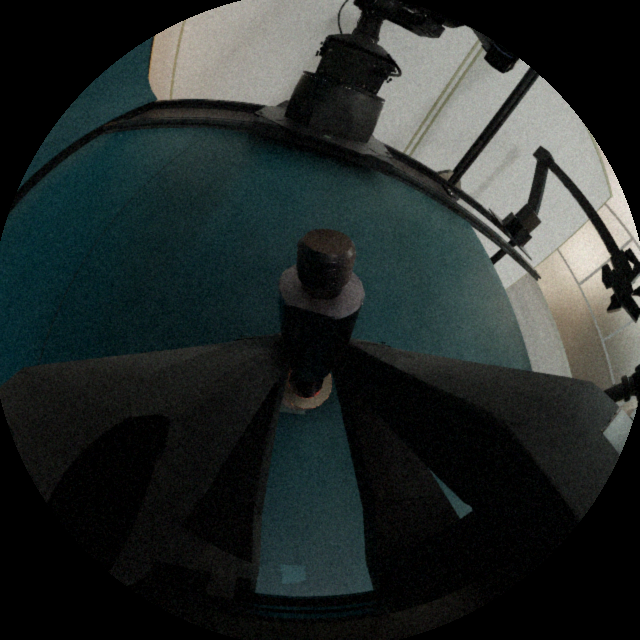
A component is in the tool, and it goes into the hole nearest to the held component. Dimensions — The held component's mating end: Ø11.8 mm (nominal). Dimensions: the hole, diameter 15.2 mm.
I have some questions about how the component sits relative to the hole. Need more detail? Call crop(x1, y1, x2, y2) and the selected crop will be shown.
crop(290, 310, 410, 430)
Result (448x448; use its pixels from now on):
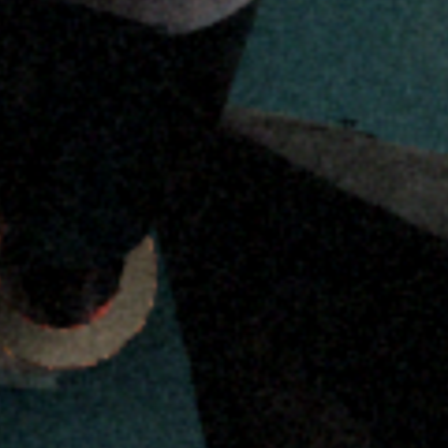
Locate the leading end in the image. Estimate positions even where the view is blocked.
[69, 274]
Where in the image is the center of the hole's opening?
[59, 264]
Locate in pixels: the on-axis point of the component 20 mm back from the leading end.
[81, 190]
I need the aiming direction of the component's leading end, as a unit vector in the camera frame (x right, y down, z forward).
[-0.10, 0.63, 0.77]
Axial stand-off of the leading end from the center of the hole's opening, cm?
0.45 cm
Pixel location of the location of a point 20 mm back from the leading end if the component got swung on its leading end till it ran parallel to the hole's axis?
[131, 229]
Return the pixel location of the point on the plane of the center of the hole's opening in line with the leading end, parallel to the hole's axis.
[58, 282]
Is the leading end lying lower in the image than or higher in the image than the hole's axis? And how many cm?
0.22 cm lower
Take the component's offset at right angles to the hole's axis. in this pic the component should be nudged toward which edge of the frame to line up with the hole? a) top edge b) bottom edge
a
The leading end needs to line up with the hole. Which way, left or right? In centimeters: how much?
0.00 cm
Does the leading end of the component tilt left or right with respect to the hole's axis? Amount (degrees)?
13° right
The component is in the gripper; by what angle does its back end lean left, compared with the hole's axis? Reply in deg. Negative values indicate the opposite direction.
13
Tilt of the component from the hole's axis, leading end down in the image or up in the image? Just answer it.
Down
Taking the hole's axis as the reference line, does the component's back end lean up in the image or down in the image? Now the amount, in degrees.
10° up
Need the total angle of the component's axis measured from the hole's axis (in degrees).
17
